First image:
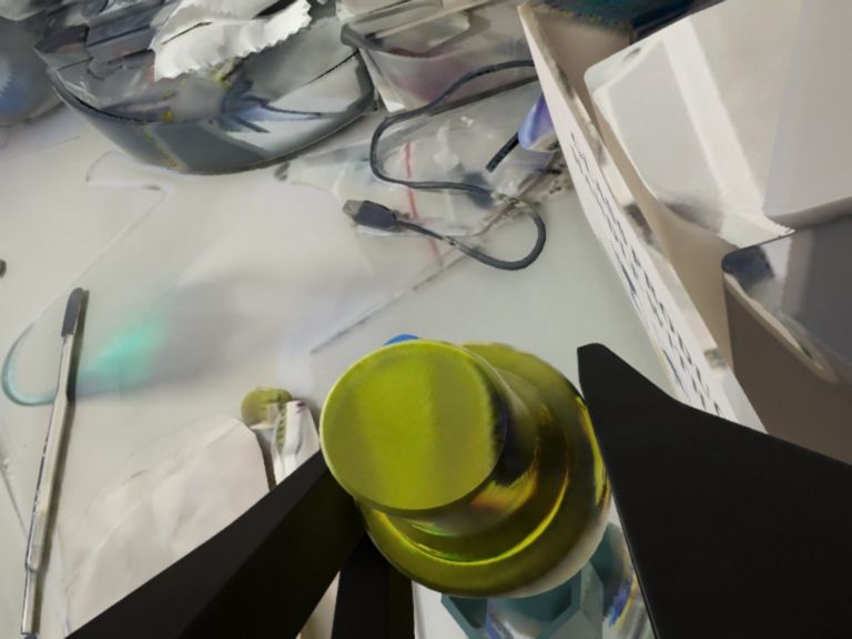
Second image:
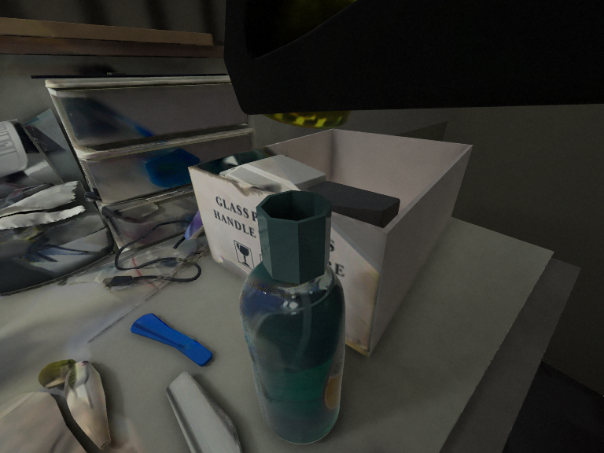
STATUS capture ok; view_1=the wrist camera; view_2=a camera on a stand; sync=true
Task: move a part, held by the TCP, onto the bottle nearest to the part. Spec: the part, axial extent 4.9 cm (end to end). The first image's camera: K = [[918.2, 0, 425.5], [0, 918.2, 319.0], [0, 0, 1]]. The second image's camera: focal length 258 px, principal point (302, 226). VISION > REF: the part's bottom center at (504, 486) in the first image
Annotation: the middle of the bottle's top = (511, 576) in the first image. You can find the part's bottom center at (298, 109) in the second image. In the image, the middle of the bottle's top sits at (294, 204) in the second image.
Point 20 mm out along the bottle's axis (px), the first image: (477, 538)
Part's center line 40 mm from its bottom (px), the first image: (436, 443)
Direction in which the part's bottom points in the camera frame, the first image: [0.24, 0.27, 0.93]
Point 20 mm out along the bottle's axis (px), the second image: (292, 138)
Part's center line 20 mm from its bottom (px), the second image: (313, 21)
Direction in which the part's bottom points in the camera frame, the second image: [-0.18, 0.75, 0.64]
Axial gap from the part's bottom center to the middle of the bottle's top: 26 mm
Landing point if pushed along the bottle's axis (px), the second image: (300, 195)
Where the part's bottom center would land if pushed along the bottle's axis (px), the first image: (543, 543)
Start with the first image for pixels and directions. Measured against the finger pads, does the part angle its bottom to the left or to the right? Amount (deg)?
Left, 1°
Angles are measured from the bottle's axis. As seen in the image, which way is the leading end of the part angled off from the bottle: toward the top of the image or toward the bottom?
top
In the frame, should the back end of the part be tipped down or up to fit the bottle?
up
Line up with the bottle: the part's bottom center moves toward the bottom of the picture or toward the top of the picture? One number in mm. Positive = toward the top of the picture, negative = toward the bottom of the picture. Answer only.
-5
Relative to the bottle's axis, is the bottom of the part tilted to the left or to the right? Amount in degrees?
Left, 4°
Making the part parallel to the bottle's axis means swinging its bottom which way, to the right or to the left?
Right
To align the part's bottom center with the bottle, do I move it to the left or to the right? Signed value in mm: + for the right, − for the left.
-5
